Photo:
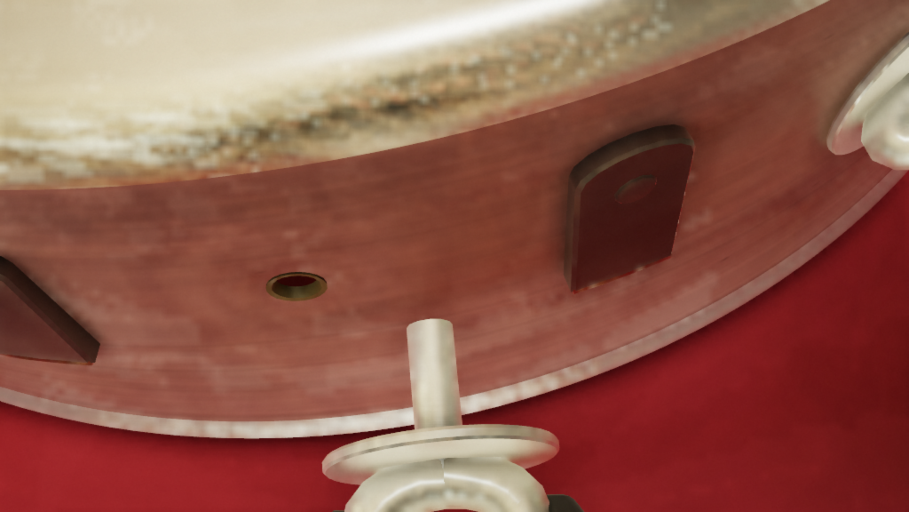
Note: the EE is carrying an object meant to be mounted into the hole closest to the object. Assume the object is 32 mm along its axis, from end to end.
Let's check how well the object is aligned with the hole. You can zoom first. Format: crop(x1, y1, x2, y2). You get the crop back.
crop(170, 52, 630, 512)
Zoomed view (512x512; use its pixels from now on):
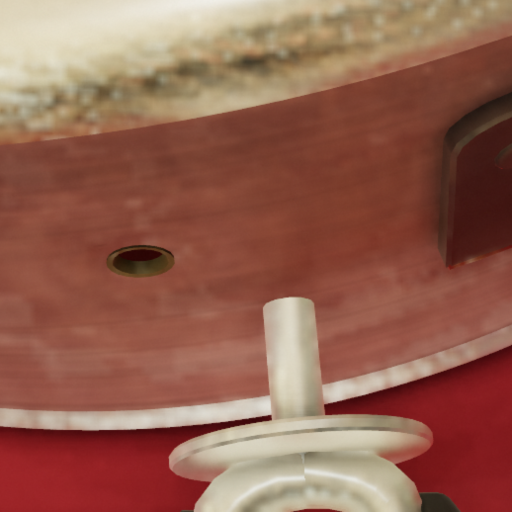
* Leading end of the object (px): [288, 305]
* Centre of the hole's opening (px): [140, 263]
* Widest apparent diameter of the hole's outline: 54 px
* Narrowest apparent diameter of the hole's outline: 24 px
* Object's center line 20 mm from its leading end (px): [305, 491]
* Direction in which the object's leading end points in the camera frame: [-0.10, -0.92, 0.38]
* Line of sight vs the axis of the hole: 64 degrees
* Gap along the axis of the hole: 9.8 mm
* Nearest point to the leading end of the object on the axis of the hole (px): [142, 340]
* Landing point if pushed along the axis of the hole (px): [281, 226]

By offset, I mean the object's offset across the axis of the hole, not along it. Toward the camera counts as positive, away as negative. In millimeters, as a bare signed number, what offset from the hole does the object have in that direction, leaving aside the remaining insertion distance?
7.1

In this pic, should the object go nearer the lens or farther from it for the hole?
Farther

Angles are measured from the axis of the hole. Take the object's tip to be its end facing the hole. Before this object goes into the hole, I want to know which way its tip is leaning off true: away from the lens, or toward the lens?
Toward the lens

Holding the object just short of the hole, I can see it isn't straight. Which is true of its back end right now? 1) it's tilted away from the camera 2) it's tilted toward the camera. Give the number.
1

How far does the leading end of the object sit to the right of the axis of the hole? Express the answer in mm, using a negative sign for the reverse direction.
16.3

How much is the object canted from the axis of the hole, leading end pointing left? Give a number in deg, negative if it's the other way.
0
